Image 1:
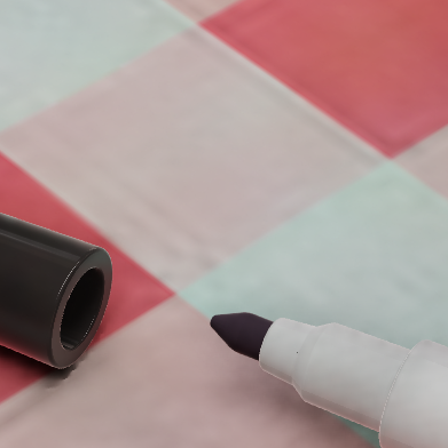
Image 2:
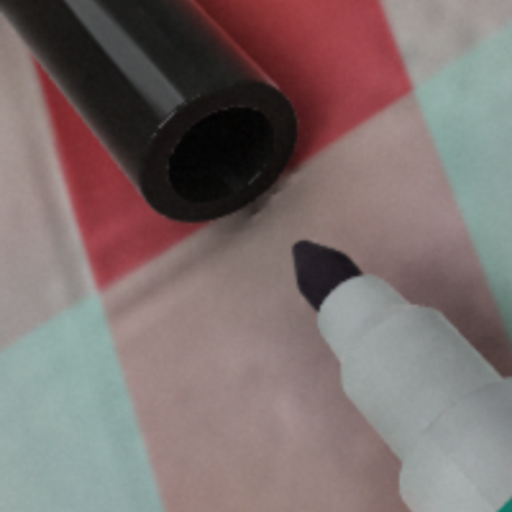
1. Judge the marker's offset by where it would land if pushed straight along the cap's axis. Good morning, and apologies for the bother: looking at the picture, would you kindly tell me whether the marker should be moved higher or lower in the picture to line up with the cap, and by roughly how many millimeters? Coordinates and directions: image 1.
Lower, by 4.5 mm

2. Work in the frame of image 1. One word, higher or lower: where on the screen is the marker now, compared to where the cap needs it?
higher

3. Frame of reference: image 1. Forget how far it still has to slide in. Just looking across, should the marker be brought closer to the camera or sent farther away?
farther away
